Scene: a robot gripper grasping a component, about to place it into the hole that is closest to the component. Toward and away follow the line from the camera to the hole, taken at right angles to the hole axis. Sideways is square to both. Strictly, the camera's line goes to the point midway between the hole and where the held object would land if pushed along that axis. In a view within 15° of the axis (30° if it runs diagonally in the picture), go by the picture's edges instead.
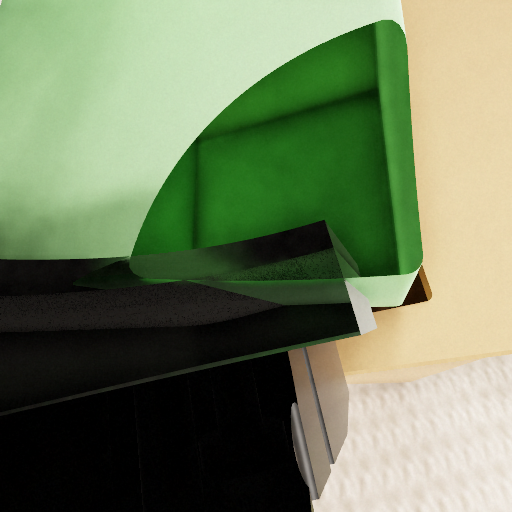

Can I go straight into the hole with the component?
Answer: Not yet. Tilt the component's back end 4° down in the image and 2° farther from the camera, pivoting on its leading end. Twist it 11° counterclockwise, as seen from its back end. Move the component 0.20 cm down in the image. Then slide it straight in.
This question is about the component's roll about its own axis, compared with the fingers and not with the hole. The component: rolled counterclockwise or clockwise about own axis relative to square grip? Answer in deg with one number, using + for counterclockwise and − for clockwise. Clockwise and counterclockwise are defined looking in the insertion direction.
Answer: -12
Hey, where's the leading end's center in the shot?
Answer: (279, 206)
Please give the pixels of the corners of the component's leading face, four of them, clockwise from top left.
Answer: (197, 141), (378, 89), (403, 306), (190, 312)
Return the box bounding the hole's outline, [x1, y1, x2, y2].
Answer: [176, 71, 434, 348]
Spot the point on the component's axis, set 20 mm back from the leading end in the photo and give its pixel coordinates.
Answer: (224, 148)
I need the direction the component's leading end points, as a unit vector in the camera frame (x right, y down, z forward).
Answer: [0.40, 0.20, 0.89]
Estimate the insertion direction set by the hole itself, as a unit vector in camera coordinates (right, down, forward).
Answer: [0.46, 0.18, 0.87]
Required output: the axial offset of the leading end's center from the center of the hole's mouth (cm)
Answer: 0.17
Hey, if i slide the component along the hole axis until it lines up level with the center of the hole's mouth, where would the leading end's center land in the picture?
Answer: (283, 209)
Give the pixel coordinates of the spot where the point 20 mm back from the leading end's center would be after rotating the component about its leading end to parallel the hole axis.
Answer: (213, 154)
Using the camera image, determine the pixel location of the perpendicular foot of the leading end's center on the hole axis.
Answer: (269, 213)
